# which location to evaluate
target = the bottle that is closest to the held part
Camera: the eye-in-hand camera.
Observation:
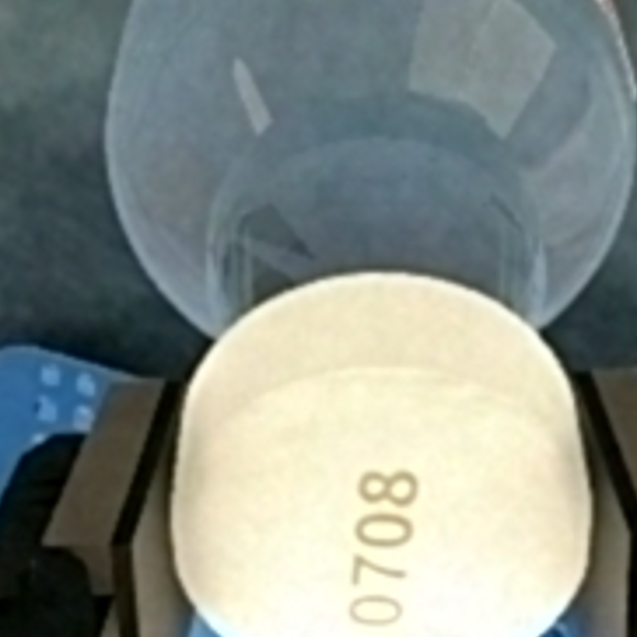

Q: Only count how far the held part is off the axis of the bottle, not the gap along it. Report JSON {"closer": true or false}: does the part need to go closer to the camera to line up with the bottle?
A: {"closer": true}
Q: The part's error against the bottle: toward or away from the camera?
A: Away
